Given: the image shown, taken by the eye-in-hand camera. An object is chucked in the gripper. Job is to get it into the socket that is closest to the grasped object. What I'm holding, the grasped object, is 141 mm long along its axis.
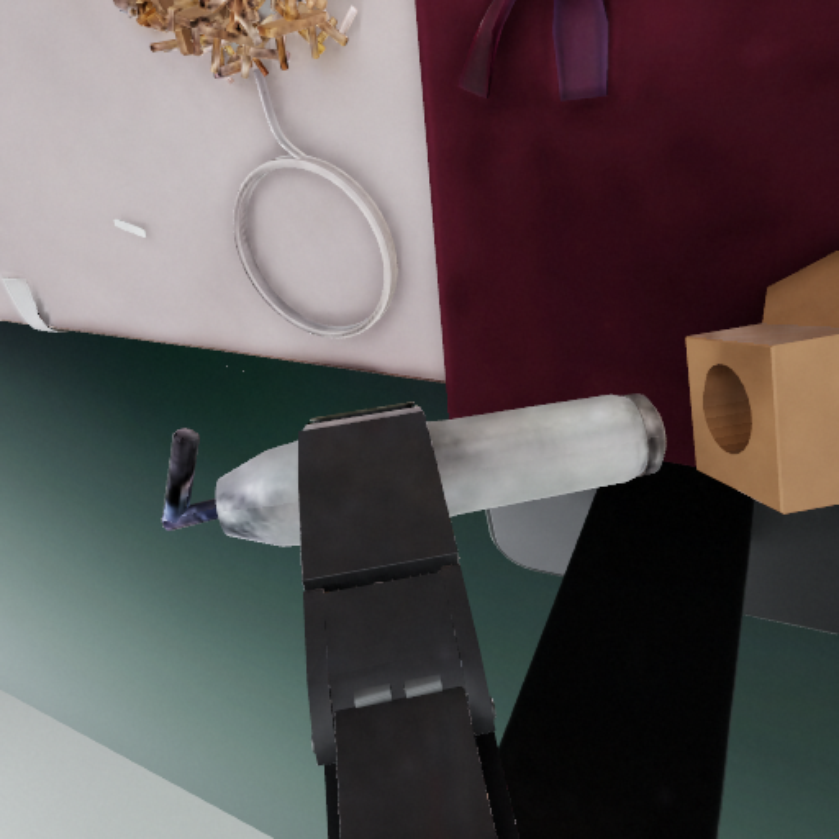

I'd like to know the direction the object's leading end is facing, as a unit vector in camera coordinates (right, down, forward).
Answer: [0.98, -0.17, 0.05]
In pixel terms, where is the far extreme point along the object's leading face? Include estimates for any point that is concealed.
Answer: x=639, y=433
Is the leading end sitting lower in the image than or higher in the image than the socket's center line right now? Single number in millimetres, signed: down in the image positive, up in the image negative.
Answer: +3
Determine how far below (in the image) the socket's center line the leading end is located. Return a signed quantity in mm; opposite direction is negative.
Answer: +3
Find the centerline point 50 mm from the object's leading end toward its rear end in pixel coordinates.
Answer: x=482, y=461
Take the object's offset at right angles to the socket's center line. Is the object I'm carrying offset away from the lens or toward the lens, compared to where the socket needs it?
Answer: It's offset away from the lens.
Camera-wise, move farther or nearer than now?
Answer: Nearer
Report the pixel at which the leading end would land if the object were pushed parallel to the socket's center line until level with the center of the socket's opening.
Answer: x=723, y=419
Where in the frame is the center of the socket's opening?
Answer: x=725, y=409
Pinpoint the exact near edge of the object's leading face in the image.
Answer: x=668, y=429
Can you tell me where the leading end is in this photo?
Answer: x=653, y=431
